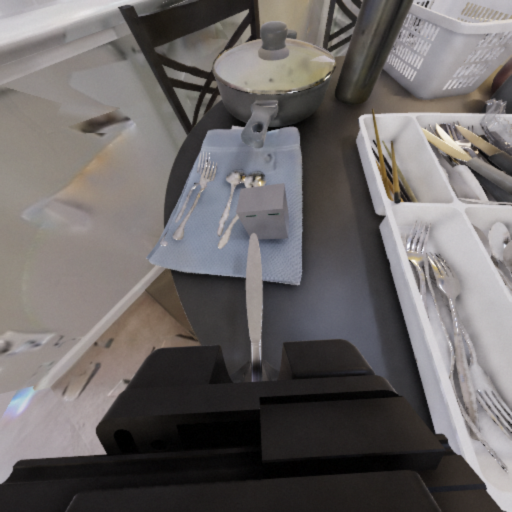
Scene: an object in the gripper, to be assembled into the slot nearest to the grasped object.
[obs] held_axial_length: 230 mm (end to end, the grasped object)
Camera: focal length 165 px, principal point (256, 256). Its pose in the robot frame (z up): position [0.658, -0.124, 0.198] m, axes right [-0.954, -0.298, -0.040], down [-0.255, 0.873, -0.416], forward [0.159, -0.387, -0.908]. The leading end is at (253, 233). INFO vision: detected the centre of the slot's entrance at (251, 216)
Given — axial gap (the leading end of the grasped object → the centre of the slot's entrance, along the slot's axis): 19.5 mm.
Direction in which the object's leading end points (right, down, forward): [-0.03, -0.92, 0.40]
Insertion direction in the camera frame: [0.12, -0.90, 0.41]
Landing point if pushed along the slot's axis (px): (255, 219)
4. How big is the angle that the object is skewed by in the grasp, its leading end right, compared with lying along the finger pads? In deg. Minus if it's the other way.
1
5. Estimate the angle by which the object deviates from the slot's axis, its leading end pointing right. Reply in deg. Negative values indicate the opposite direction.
-9
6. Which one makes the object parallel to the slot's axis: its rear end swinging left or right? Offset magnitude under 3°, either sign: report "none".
Left
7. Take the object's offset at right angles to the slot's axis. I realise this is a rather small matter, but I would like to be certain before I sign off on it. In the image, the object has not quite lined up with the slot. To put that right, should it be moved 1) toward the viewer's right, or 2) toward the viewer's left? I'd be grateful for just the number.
2
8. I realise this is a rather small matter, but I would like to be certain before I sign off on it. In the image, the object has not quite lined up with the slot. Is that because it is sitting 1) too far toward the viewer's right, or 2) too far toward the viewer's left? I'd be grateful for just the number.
1
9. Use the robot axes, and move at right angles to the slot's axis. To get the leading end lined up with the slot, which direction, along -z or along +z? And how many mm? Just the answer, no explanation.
6.8 mm +z
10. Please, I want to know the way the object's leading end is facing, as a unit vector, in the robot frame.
[0.33, -0.95, 0.02]
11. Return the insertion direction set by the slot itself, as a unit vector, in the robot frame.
[0.18, -0.98, 0.00]
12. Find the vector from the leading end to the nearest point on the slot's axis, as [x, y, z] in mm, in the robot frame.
[4.9, 0.9, 6.8]
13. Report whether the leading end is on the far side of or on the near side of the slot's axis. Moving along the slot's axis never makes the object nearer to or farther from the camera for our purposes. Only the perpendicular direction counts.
Far side
